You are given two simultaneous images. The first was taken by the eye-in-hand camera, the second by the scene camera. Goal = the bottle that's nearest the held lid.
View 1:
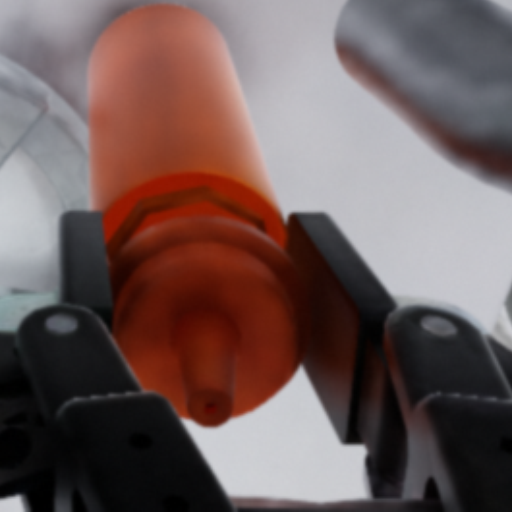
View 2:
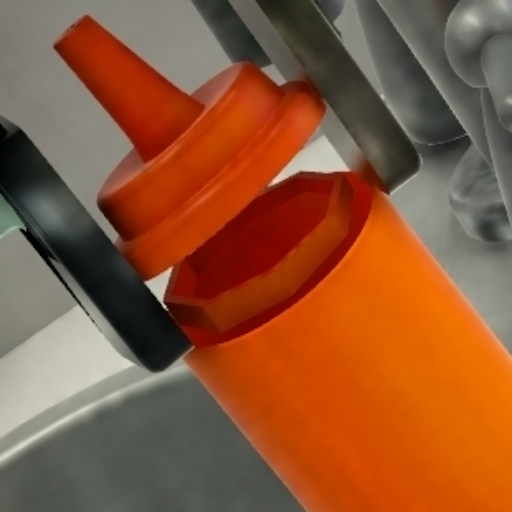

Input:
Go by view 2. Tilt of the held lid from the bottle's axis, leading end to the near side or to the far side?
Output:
Near side
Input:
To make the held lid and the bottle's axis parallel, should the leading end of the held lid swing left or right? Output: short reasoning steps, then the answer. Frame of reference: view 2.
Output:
Leading end at (231, 196)
30 mm back along its center line: (82, 25)
If it were straight, that would be at (106, 17)
The difference has a component of 24.2 px left
At about 7.68 px/mm, that's 24.2 / 7.68 = 3.2 mm
Its rear end leans asin(3.2 / 30) = 6° that way, so its leading end points right
Final answer: Left
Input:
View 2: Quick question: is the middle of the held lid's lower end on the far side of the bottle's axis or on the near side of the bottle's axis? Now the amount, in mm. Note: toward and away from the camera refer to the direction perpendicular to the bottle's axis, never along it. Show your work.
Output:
View 2: leading end at (231, 196), bottle at (252, 238)
View 1: leading end at (200, 311), bottle at (190, 267)
Let g be the gap along the axis, d the offset away from view 2's camera, and s the offset to the right in view 2
s ≈ 1.0 mm
In view 2 it looks 6.1 mm out along the axis: 0.94 g + 0.35 d = 6.1
In view 1 it looks 7.5 mm out along the axis: 0.57 g - 0.75 d + 0.33 s = 7.5
Solving: g = 7.8 mm, d = -3.6 mm
Final answer: Near side, 3.6 mm
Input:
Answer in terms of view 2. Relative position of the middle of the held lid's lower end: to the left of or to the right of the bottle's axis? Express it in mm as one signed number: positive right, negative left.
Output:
1.0
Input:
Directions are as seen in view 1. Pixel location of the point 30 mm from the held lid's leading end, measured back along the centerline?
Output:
(222, 403)
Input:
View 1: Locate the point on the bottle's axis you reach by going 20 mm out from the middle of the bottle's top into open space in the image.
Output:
(211, 339)
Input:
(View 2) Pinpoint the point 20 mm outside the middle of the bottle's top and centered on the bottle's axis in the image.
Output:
(170, 122)
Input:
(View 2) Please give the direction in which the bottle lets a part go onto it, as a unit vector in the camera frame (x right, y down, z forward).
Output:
[0.53, 0.76, 0.38]
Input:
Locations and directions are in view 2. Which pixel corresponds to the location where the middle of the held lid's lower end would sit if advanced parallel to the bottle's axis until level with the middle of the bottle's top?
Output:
(263, 241)
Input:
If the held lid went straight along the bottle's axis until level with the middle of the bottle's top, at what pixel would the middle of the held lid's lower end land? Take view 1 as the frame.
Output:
(192, 284)
